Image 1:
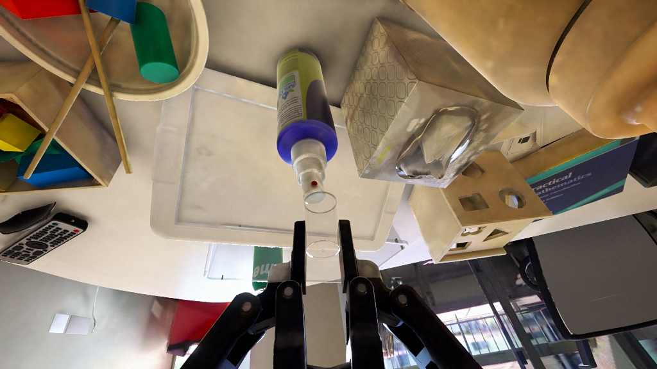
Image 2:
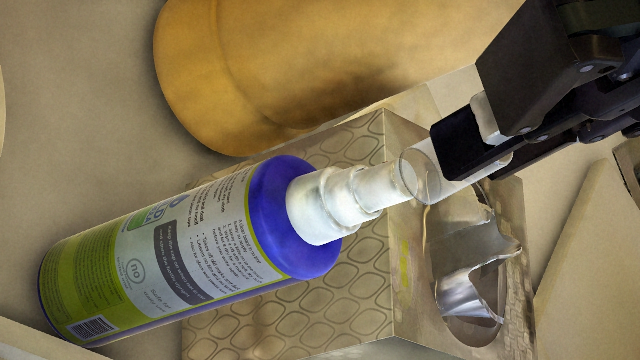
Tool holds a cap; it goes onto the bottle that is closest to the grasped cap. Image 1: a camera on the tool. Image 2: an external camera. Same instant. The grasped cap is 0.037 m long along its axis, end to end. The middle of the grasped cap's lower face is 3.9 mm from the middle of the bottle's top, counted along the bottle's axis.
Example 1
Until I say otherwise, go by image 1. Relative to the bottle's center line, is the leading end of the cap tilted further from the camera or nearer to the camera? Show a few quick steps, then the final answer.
If it were straight, the cap would be seen about 55° from end-on
It's seen about 49° from end-on
Its rear end leans 55 - 49 = 6° nearer to the camera, so its leading end points further from the camera
Answer: Further
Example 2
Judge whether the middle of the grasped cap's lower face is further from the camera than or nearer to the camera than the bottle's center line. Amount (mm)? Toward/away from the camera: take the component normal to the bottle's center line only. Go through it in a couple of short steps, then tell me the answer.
Image 1: leading end at [320, 202], bottle at [314, 198]
Image 2: leading end at [420, 176], bottle at [405, 178]
Let g be the gap along the axis, d the offset away from image 1's camera, and s the offset to the right in image 1
s ≈ 3.8 mm
In image 1 it looks 3.4 mm out along the axis: 0.81 g + 0.59 d - 0.01 s = 3.4
In image 2 it looks 1.1 mm across the axis (down is positive): 0.99 d + 0.15 s = 1.1
Solving: g = 3.9 mm, d = 0.5 mm
Answer: Further, 0.5 mm
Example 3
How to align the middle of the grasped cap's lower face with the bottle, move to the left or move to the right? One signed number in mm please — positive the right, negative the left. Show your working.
Leading end at [320, 202], bottle at [314, 198]
Gap along the axis ≈ 3.9 mm
Pushed straight on, it lands at [319, 198]
Its miss has a component of 5.5 px to the right
Scale that way ≈ 1.43 px/mm
Offset = 5.5 / 1.43 = 3.8 mm
Answer: -3.8
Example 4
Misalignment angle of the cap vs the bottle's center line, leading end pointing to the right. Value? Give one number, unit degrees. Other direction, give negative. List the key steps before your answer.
Leading end at [320, 202]
30 mm back along its center line: [322, 240]
If it were straight, that would be at [325, 242]
The difference has a component of 2.9 px to the left
At about 1.64 px/mm, that's 2.9 / 1.64 = 1.8 mm
Its rear end leans asin(1.8 / 30) = 3° that way, so its leading end points to the right
Answer: 3
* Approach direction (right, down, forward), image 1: [-0.13, -0.77, 0.63]
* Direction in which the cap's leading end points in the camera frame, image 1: [-0.07, -0.71, 0.71]
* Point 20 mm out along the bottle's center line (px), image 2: [448, 162]
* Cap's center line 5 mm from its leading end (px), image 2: [430, 171]
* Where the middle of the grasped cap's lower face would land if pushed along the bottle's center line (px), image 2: [411, 179]
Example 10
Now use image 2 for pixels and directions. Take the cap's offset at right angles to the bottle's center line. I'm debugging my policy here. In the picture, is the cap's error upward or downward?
Downward
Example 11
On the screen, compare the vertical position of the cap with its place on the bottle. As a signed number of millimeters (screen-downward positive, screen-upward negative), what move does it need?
-1.1 mm
